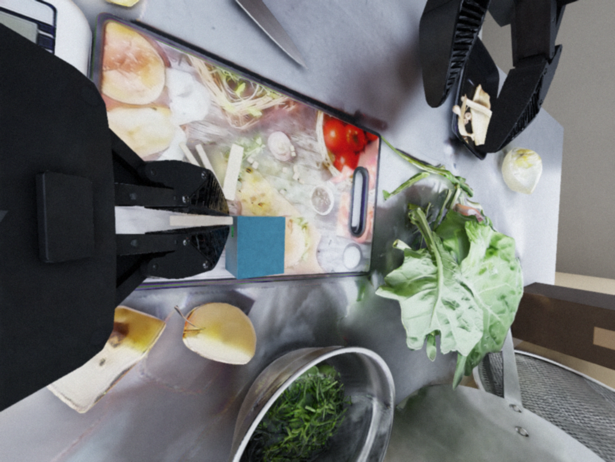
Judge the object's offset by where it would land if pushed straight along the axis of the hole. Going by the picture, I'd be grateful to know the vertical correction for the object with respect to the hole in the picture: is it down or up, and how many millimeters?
Down, 9.7 mm
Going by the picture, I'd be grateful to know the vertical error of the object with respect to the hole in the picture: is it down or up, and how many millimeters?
Up, 9.7 mm
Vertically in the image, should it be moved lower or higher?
Lower
